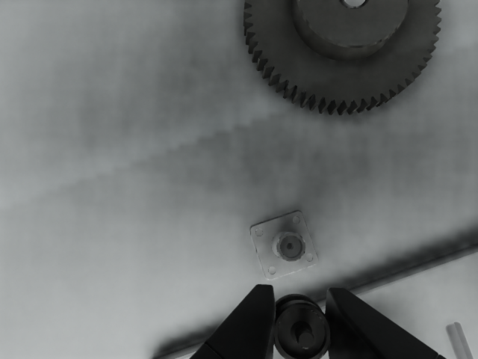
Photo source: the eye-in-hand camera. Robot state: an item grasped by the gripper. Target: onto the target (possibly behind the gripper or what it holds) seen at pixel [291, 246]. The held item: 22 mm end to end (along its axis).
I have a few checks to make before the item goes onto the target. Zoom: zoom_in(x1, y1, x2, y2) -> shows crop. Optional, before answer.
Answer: zoom_in(200, 169, 390, 359)
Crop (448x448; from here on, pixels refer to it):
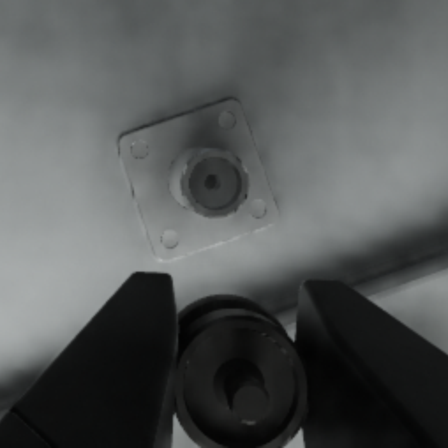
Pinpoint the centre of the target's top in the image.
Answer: [215, 183]
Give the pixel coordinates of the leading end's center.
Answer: [224, 362]
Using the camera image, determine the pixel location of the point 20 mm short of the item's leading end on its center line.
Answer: [247, 398]
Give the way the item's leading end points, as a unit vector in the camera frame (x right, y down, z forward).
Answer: [0.03, 0.16, 0.99]
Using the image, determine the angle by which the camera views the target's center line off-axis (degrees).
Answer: 9°
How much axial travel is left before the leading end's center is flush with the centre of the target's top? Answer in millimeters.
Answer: Unclear from nearly end-on: roughly 1 to 14 mm. A side view would help.
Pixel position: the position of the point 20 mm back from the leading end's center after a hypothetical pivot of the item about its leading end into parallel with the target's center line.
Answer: [259, 408]
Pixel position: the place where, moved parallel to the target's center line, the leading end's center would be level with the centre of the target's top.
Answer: [215, 349]
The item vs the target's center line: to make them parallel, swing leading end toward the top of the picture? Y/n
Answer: Yes
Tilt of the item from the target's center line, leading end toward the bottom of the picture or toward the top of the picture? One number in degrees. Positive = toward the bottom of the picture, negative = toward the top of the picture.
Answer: 2
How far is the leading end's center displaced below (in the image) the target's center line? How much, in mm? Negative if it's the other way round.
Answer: 19.2
